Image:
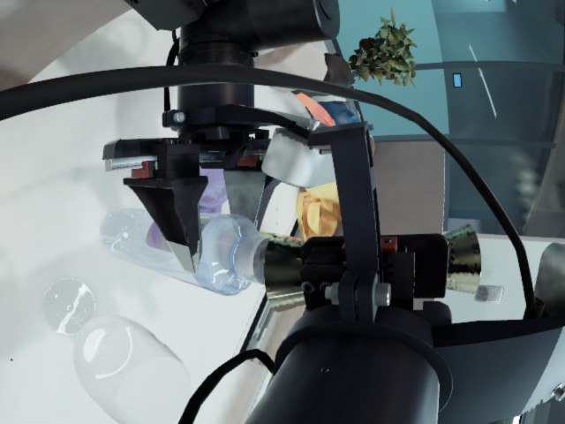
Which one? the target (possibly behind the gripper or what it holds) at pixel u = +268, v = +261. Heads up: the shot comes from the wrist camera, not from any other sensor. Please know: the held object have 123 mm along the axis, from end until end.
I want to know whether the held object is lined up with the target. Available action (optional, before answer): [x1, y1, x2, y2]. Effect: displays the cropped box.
[200, 190, 320, 310]
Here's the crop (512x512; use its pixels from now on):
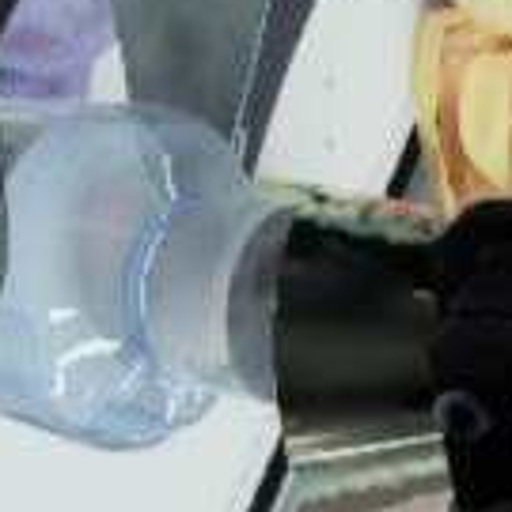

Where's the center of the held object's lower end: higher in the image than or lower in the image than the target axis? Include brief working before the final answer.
Leading end at [339, 353], target at [293, 305]
Gap along the axis ≈ 11.6 mm
Pushed straight on, it lands at [278, 341]
Its miss has a component of 38.0 px toward the bottom of the picture
Scale that way ≈ 6.17 px/mm
Offset = 38.0 / 6.17 = 6.2 mm
Answer: lower

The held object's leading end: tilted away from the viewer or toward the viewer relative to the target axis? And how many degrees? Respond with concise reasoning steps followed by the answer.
If it were straight, the held object would be seen about 58° from end-on
It's seen about 70° from end-on
Its rear end leans 70 - 58 = 12° away from the viewer, so its leading end points toward the viewer
Answer: 12 degrees toward

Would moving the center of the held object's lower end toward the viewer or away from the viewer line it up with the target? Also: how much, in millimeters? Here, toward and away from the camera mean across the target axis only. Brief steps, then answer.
Leading end at [339, 353], target at [293, 305]
Gap along the axis ≈ 11.6 mm
Pushed straight on, it lands at [278, 341]
Its miss has a component of 7.9 px toward the viewer
Scale that way ≈ 3.54 px/mm
Offset = 7.9 / 3.54 = 2.2 mm
Answer: 2.2 mm away

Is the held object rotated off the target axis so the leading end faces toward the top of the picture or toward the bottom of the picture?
down

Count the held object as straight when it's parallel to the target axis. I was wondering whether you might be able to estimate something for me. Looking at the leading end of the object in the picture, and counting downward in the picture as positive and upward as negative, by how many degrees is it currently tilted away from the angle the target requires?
+11°

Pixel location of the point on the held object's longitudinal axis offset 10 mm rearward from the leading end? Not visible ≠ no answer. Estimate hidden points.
[401, 351]

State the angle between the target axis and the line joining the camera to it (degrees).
56

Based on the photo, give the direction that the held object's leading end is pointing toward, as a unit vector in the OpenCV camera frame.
[-0.94, 0.09, 0.32]

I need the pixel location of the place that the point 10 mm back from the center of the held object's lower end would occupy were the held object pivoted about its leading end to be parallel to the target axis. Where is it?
[395, 363]
